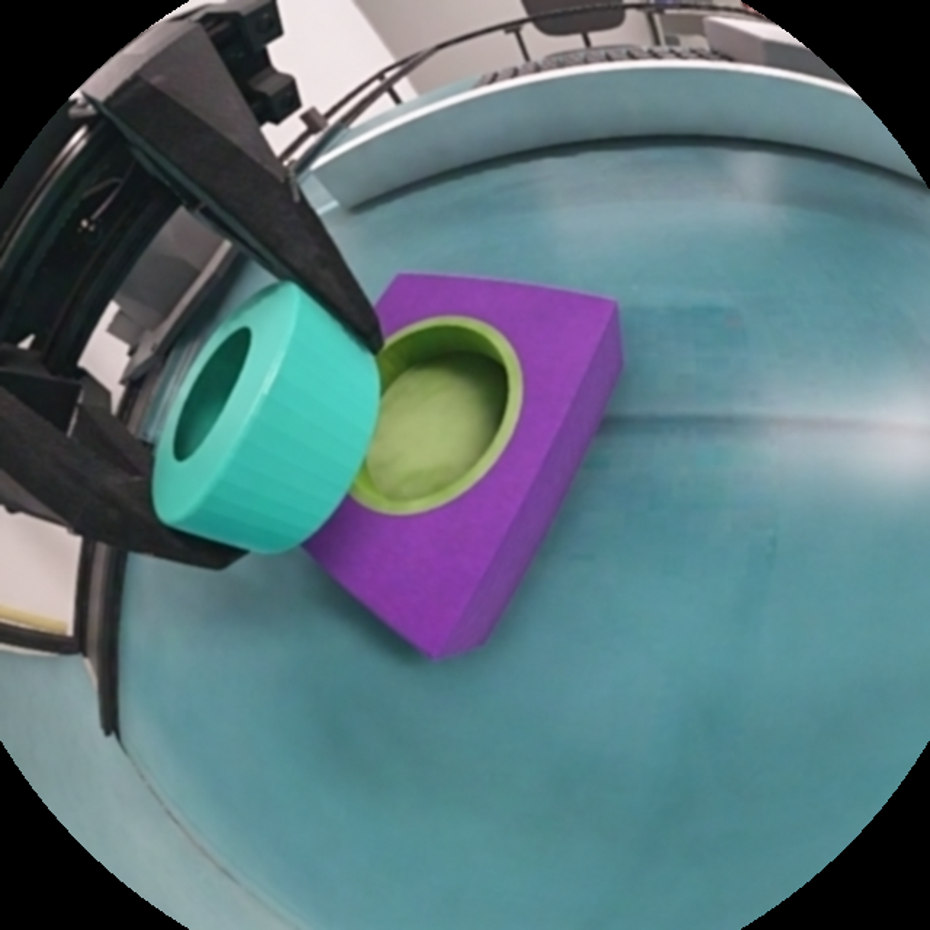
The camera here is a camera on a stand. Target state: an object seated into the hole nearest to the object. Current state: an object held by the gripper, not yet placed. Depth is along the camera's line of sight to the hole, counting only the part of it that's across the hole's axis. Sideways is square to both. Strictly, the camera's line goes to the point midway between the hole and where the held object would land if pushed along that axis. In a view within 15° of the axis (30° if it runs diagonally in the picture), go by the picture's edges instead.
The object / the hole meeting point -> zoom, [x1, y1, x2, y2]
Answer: [150, 80, 720, 650]
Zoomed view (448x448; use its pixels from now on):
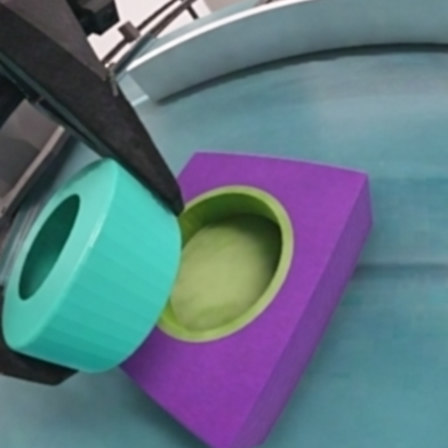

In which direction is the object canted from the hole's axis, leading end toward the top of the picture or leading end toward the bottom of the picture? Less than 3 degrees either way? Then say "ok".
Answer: ok

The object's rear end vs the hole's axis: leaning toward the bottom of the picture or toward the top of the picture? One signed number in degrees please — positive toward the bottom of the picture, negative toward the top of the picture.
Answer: 0

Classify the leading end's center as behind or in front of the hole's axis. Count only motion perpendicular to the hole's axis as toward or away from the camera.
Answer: Behind

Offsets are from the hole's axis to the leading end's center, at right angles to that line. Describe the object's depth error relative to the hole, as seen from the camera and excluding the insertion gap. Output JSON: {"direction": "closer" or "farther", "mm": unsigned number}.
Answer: {"direction": "farther", "mm": 1.9}

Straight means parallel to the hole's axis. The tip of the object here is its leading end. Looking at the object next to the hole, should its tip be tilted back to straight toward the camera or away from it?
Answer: Its tip should be tilted back away from the camera.

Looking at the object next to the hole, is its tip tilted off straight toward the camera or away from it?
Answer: Its tip is tilted off toward the camera.

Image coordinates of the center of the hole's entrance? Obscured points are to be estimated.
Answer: [207, 255]

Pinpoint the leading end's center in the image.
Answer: [111, 282]

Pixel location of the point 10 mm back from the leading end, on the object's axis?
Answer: [78, 263]

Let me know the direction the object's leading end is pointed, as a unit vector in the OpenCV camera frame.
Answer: [0.45, 0.35, 0.82]

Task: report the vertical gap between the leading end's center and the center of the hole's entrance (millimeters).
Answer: 21.0

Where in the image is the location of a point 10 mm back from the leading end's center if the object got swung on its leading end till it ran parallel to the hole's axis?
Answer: [79, 264]

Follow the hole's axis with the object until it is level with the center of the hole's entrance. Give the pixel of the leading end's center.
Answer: [165, 309]
